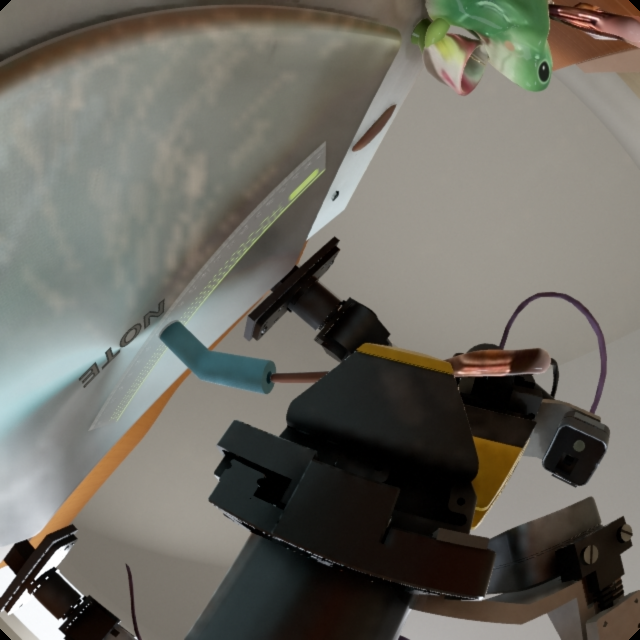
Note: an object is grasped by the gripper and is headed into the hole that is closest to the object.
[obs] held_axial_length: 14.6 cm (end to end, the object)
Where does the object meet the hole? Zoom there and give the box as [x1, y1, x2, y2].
[230, 340, 330, 440]
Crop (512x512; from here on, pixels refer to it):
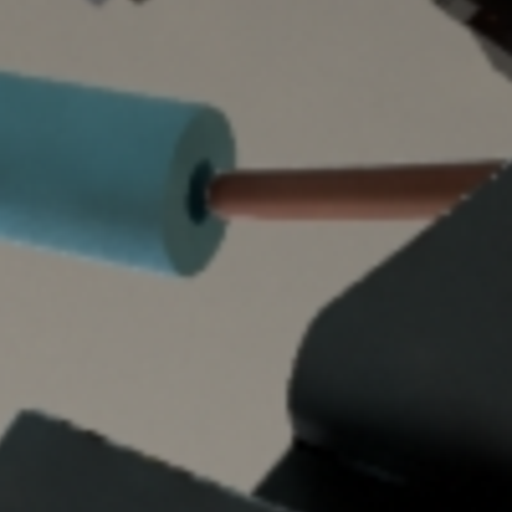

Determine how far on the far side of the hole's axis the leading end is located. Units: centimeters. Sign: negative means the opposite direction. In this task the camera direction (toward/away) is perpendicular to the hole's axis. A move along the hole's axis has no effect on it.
-0.19

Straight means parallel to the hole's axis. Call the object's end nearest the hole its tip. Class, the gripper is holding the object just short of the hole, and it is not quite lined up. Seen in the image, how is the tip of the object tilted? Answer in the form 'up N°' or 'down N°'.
down 9.2°

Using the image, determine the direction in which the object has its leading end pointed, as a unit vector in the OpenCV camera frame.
[-1.00, 0.02, 0.05]

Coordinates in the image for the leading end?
(205, 194)

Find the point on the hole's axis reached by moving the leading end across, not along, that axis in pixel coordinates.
(213, 194)

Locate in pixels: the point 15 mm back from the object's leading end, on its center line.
(366, 195)

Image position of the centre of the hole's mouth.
(201, 192)

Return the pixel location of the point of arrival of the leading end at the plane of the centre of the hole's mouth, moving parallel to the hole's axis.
(193, 192)

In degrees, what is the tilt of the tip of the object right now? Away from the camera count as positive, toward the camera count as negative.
-11.2°
